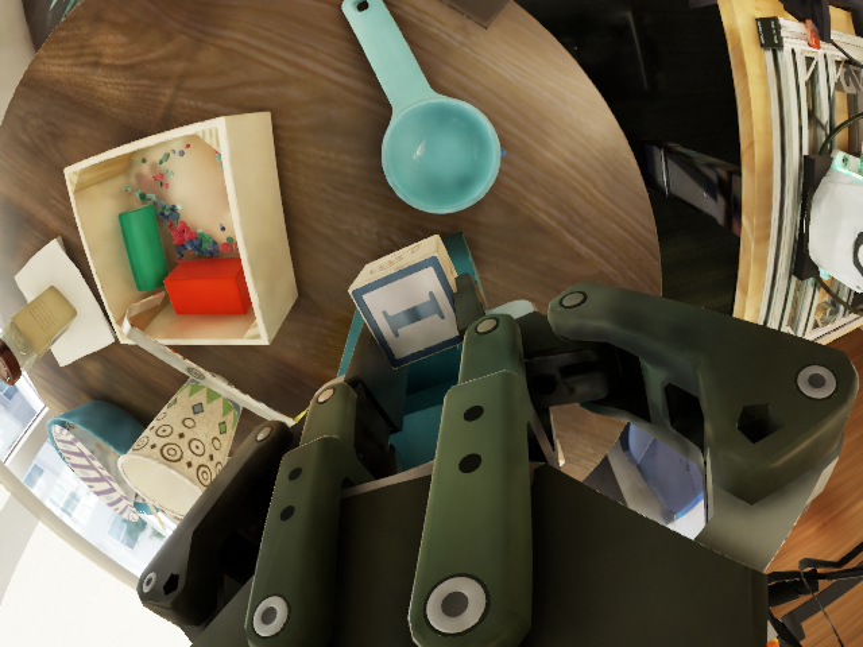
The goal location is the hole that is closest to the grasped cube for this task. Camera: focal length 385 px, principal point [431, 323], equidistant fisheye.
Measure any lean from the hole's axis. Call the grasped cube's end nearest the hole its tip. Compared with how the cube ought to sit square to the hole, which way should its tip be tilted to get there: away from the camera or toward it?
Away from the camera

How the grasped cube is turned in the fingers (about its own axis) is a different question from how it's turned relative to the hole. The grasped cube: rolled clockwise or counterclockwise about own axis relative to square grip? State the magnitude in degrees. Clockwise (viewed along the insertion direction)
Counterclockwise, 1°

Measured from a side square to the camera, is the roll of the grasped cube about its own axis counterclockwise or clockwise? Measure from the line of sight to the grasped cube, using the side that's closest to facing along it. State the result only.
Clockwise

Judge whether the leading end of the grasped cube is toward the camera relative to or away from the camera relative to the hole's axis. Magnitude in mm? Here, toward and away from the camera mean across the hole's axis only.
Away, 1.0 mm

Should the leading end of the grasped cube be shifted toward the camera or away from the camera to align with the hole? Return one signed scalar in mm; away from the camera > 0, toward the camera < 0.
-1.0
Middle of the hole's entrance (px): [421, 379]
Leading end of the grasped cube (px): [435, 335]
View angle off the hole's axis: 53°
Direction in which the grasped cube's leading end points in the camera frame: [0.39, 0.85, 0.35]
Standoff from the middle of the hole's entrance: 13.2 mm
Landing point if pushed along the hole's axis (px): [448, 364]
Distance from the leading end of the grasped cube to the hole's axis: 11.2 mm
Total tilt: 9°
